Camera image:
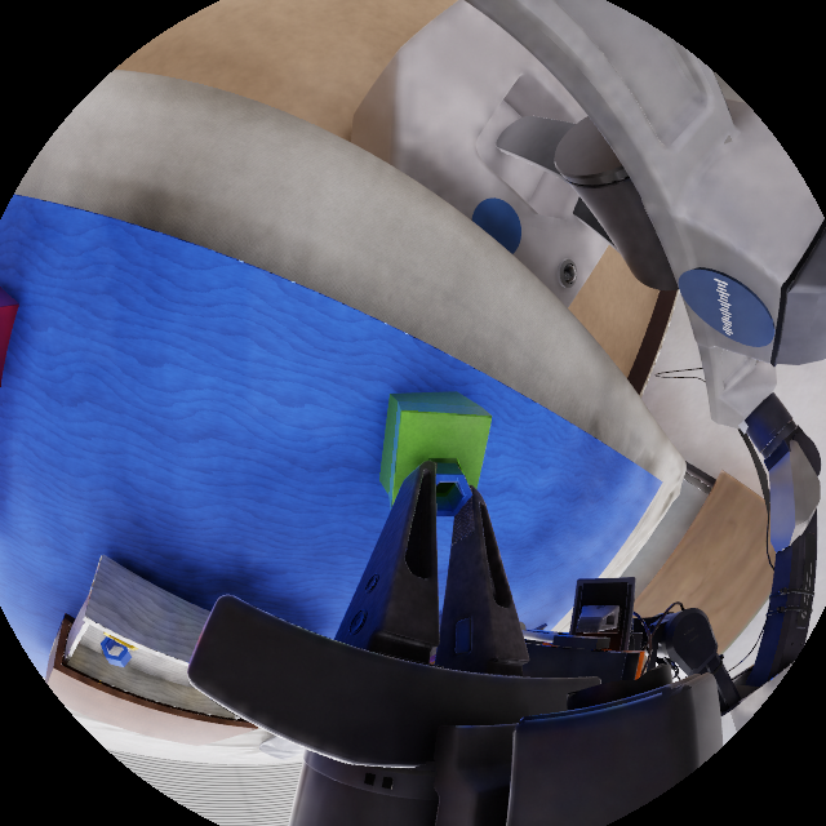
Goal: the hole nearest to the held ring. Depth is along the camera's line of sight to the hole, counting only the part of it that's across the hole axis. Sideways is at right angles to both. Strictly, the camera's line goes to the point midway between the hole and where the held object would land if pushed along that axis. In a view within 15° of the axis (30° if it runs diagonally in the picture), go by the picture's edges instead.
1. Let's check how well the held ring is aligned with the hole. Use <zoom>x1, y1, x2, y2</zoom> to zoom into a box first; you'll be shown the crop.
<zoom>390, 400, 520, 530</zoom>
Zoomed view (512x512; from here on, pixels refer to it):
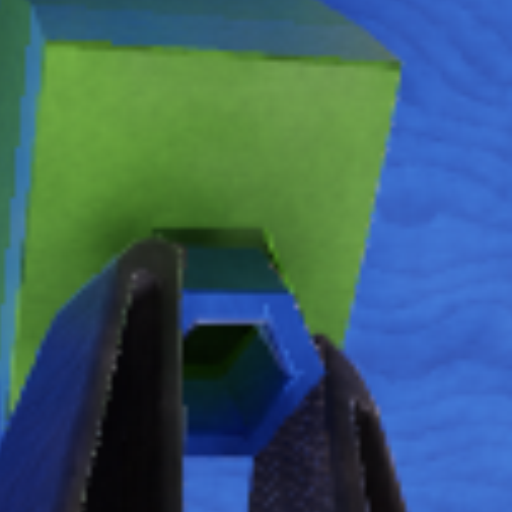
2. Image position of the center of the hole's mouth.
(198,315)
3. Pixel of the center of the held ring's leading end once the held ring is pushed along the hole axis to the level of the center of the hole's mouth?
(193,318)
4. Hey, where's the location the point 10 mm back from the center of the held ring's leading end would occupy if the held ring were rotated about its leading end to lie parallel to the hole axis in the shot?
(217,375)
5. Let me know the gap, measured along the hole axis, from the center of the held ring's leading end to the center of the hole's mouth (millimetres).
2
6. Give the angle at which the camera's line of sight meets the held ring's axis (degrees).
30
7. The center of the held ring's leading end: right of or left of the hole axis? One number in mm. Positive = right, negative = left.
-1
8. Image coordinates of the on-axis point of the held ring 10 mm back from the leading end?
(219,369)
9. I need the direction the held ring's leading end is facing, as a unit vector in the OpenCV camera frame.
[-0.15, -0.24, 0.96]
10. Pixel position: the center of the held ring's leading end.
(197,327)
